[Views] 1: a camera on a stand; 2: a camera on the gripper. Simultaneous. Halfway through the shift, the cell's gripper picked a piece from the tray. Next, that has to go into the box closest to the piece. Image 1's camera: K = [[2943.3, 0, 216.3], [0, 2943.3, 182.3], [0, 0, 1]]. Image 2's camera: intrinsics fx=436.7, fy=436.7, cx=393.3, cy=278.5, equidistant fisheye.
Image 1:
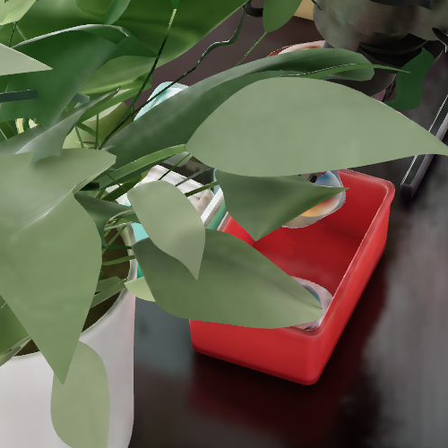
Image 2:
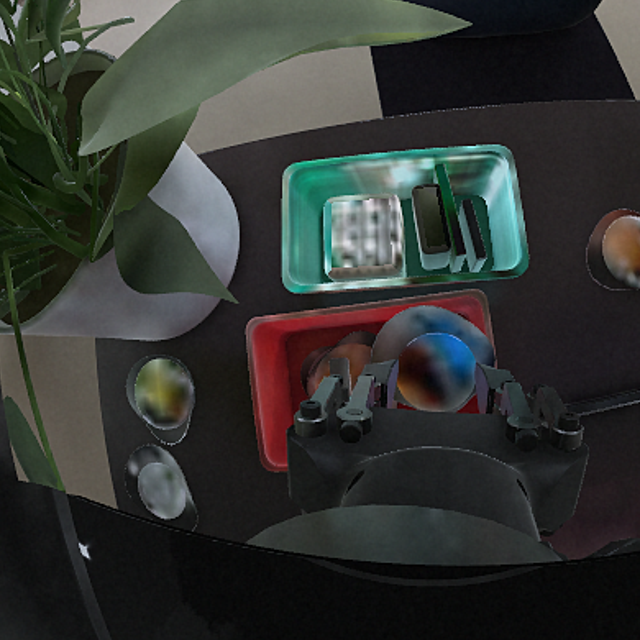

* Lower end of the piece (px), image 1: [297, 188]
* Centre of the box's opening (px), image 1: [290, 238]
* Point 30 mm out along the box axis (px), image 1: [290, 206]
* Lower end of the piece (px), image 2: [433, 360]
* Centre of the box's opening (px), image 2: [370, 385]
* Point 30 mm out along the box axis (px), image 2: [362, 389]
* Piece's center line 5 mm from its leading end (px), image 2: [432, 361]
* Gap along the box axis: 0.0069 m
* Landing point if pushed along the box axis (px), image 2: [432, 360]
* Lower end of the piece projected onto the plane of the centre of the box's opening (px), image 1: [297, 195]
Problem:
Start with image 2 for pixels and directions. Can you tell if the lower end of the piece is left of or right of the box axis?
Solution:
Right
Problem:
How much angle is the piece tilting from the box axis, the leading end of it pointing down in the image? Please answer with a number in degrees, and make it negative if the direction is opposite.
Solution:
-8
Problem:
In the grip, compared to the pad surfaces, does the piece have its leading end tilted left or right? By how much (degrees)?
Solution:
Hard to tell from this view: somewhere between 31 degrees left and 11 degrees right. A closer look or another angle would help.
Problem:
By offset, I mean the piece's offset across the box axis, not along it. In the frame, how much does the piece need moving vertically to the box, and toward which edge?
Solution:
14.5 mm, toward the bottom edge
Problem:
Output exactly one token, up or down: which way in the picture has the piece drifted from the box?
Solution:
up
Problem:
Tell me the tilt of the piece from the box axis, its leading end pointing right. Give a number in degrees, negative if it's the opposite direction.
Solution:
1
